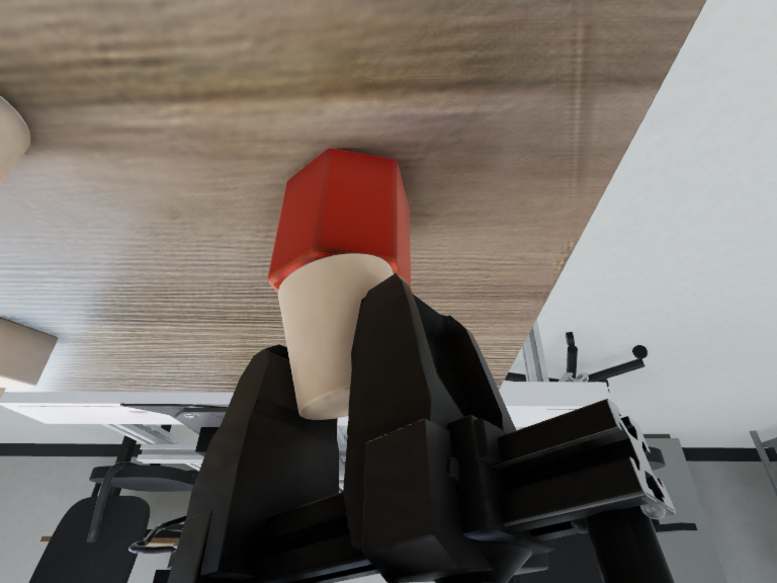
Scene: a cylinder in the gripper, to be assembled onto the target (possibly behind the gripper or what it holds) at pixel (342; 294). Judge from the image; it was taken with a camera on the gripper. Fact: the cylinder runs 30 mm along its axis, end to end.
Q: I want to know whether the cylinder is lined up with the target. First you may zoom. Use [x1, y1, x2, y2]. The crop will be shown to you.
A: [120, 100, 460, 440]
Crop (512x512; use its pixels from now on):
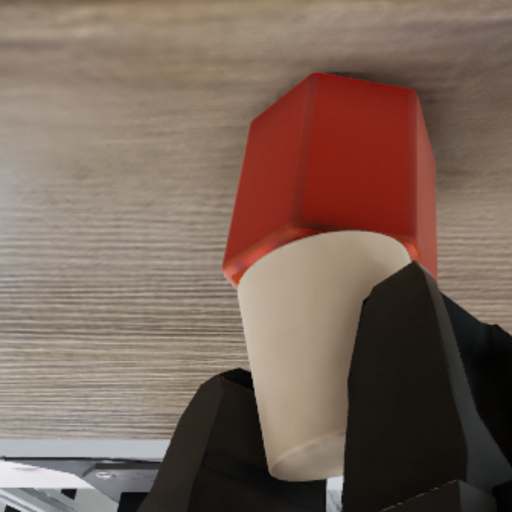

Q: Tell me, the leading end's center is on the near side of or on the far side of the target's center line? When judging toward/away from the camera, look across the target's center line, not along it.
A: near side

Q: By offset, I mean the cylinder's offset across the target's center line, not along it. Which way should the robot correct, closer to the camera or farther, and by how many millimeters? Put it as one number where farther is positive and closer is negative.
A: +15.4 mm
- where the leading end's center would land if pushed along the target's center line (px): (328, 245)

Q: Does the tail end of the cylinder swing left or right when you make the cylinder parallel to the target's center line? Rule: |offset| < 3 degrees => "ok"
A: left
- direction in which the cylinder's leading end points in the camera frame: [-0.26, -0.87, 0.42]

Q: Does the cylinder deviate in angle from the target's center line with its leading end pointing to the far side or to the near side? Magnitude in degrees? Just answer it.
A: near side, 4.5 degrees
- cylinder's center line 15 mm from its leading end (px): (345, 359)
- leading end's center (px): (325, 277)
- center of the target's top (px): (334, 292)
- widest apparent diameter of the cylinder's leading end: 176 px
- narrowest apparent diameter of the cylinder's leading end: 81 px
